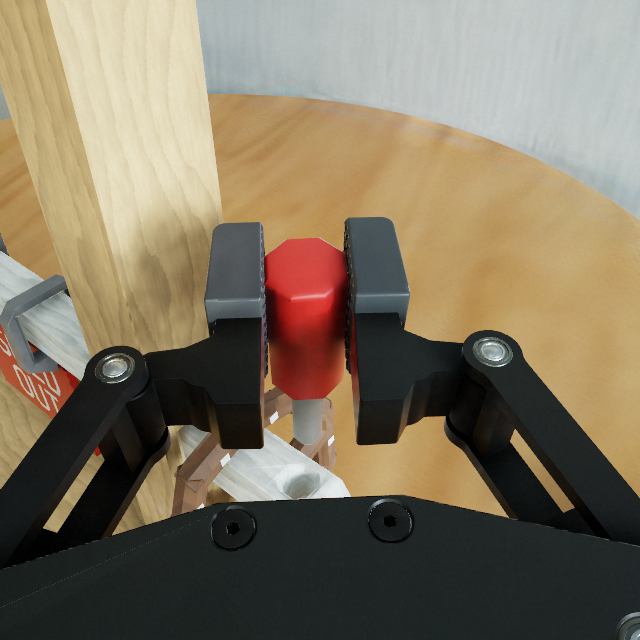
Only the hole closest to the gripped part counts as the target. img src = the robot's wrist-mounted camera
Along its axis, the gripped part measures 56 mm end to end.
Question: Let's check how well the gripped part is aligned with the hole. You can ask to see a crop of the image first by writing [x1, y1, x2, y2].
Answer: [190, 300, 390, 500]
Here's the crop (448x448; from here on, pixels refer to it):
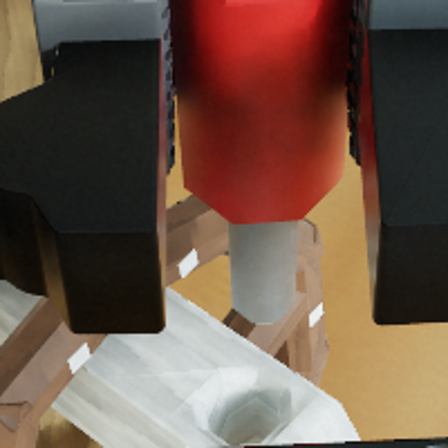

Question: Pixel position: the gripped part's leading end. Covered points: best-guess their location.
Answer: [263, 313]

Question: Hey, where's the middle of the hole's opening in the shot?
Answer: [242, 406]

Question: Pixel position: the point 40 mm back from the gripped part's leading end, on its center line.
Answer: [260, 63]

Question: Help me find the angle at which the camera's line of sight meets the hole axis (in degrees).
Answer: 36°

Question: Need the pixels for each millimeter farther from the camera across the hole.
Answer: 8.6

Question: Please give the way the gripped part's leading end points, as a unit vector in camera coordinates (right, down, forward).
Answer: [-0.01, 0.61, 0.79]

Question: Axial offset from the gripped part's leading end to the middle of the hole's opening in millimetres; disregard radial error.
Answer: 8 mm

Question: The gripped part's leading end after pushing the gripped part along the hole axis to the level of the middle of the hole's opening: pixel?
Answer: [265, 364]

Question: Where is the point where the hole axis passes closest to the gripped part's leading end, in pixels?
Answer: [239, 356]

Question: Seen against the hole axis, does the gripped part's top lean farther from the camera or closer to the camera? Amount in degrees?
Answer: Closer, 11°

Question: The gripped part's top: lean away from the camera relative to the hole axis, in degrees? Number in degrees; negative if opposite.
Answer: -11

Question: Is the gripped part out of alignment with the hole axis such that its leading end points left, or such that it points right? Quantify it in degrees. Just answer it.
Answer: Left, 1°

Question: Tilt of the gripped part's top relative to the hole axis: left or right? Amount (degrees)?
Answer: Right, 1°

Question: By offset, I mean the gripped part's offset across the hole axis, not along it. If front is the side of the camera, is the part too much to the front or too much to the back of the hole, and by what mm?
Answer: Too much to the back, 5 mm.

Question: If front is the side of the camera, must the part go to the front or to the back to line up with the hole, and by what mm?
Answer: To the front, 5 mm.

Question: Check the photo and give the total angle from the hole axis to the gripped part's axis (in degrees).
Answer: 11°
